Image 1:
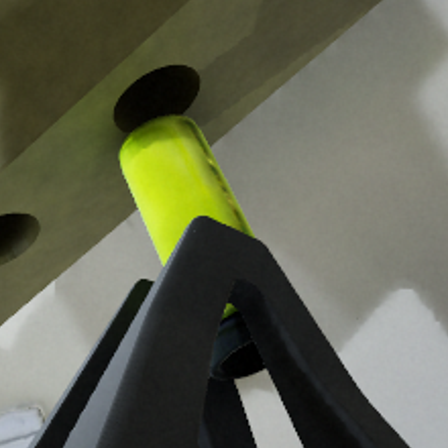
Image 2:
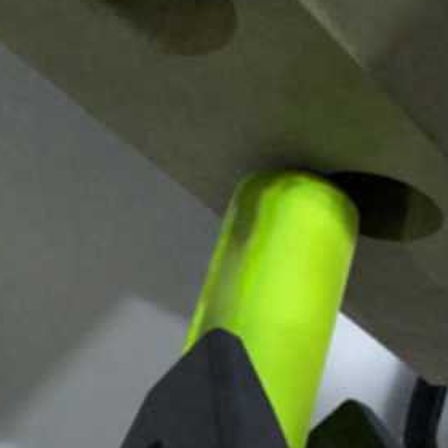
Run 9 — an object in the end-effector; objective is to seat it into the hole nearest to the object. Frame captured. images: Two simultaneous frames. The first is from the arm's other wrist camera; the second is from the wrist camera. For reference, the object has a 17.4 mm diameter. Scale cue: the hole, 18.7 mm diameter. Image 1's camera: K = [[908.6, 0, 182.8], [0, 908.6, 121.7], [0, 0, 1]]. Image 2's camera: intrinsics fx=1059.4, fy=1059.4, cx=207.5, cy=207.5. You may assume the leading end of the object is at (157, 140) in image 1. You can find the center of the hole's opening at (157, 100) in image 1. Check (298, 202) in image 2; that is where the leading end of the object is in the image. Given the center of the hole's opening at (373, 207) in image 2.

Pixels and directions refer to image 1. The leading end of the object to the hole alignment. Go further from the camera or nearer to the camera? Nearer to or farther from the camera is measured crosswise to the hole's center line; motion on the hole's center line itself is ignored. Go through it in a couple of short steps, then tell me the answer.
Image 1: leading end at (157, 140), hole at (157, 100)
Image 2: leading end at (298, 202), hole at (373, 207)
Let g be the gap along the axis, d the offset away from image 1's camera, and s the offset to the right in image 1
s ≈ -4.2 mm
In image 1 it looks 6.8 mm out along the axis: 0.83 g + 0.56 d + 0.01 s = 6.8
In image 2 it looks -9.9 mm across the axis (right is positive): -0.93 d + 0.37 s = -9.9
Solving: g = 2.2 mm, d = 9.0 mm
Final answer: Nearer
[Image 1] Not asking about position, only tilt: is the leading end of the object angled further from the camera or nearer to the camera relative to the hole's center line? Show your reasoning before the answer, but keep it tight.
If it were straight, the object would be seen about 58° from end-on
It's seen about 56° from end-on
Its tail end leans 58 - 56 = 2° nearer to the camera, so its leading end points further from the camera
Final answer: Further
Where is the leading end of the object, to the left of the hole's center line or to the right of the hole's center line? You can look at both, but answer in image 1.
Left
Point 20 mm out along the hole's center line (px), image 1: (206, 178)
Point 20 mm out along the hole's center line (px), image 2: (339, 344)
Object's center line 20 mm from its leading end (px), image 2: (260, 332)
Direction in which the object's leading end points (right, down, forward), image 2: [0.28, -0.82, 0.50]
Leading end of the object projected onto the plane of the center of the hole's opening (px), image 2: (302, 188)
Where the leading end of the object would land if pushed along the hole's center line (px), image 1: (152, 132)
